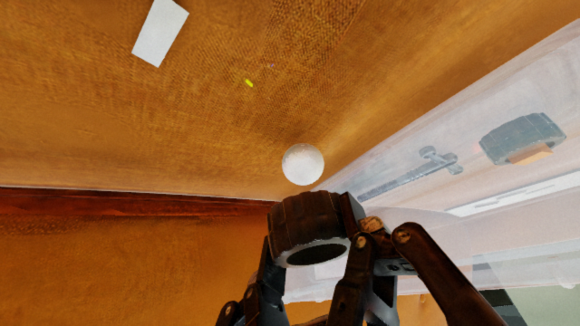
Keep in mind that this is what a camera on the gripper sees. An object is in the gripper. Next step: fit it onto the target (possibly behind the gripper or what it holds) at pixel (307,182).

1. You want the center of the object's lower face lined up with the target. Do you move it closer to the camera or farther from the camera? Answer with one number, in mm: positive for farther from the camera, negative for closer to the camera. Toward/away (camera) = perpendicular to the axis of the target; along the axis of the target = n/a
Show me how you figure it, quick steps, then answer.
Leading end at (306, 212), target at (307, 182)
Gap along the axis ≈ 25.2 mm
Pushed straight on, it lands at (299, 182)
Its miss has a component of 1.7 px closer to the camera
Scale that way ≈ 0.52 px/mm
Offset = 1.7 / 0.52 = 3.3 mm
So: 3.3

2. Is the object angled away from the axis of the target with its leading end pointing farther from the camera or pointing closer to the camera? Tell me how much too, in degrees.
8° farther
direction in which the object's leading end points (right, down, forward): [-0.16, -0.75, 0.64]
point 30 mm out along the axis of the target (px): (316, 217)
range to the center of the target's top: 17.4 cm
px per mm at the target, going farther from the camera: 0.5
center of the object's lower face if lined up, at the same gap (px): (315, 211)
